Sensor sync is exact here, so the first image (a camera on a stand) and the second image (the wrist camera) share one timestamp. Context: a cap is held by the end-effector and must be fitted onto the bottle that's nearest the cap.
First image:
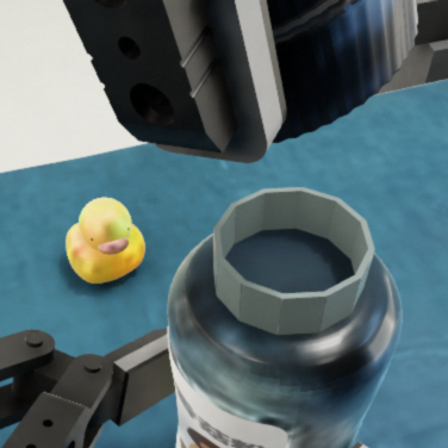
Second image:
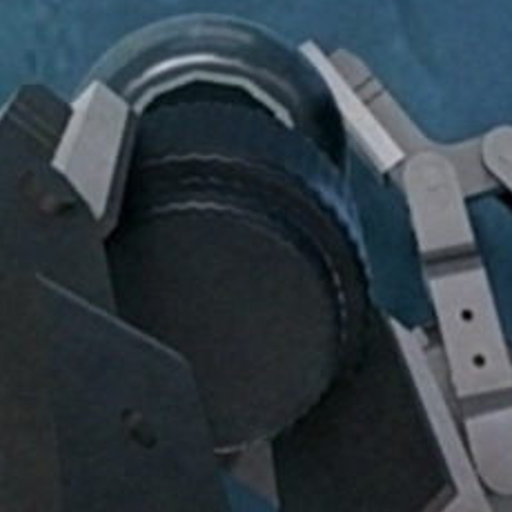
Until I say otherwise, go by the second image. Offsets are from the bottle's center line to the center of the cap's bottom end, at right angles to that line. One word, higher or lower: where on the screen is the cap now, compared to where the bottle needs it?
lower
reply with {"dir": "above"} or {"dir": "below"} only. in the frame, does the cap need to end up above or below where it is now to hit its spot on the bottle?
{"dir": "above"}
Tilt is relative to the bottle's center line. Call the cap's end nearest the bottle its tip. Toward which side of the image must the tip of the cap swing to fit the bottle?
Left
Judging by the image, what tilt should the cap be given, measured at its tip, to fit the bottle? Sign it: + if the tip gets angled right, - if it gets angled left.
-4°
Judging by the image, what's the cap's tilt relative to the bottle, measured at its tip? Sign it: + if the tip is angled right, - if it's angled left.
4°
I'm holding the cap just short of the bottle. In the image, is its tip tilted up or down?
Up
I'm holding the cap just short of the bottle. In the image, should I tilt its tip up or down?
Down
